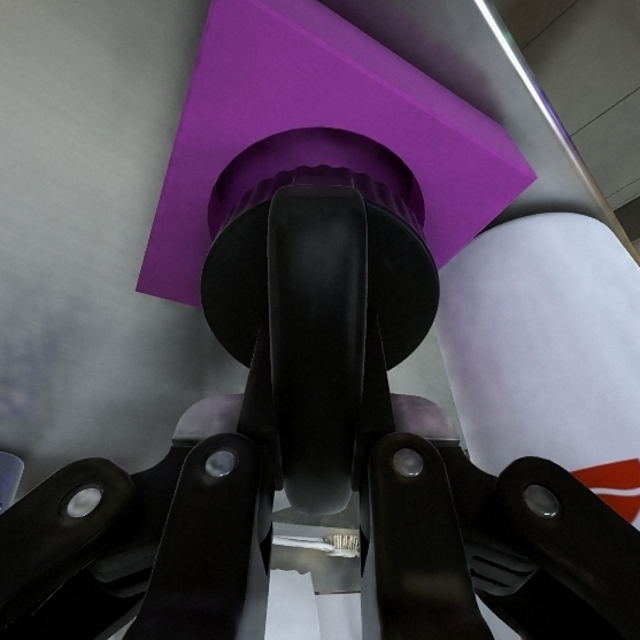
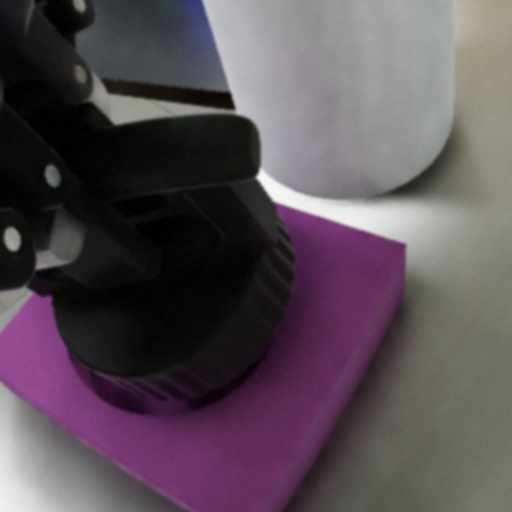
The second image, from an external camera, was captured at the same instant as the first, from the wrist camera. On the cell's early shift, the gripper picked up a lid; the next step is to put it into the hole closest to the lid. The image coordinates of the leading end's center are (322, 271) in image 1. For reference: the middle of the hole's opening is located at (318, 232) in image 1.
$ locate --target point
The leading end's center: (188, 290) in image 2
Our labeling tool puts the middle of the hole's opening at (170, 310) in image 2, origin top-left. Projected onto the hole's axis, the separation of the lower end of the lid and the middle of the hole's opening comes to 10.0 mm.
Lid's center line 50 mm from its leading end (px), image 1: (318, 385)
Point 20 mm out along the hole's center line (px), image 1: (320, 276)
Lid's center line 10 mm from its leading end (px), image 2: (170, 276)
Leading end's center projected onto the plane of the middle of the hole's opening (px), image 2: (196, 306)
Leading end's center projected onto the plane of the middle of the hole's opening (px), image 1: (321, 250)
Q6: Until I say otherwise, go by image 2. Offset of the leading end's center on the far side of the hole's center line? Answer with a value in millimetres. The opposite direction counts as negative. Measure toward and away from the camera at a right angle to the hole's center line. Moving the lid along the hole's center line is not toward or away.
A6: -3
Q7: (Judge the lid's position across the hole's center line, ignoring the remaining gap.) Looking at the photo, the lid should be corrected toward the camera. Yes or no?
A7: No
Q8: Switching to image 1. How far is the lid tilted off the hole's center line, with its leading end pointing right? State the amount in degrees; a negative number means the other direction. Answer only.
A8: 3
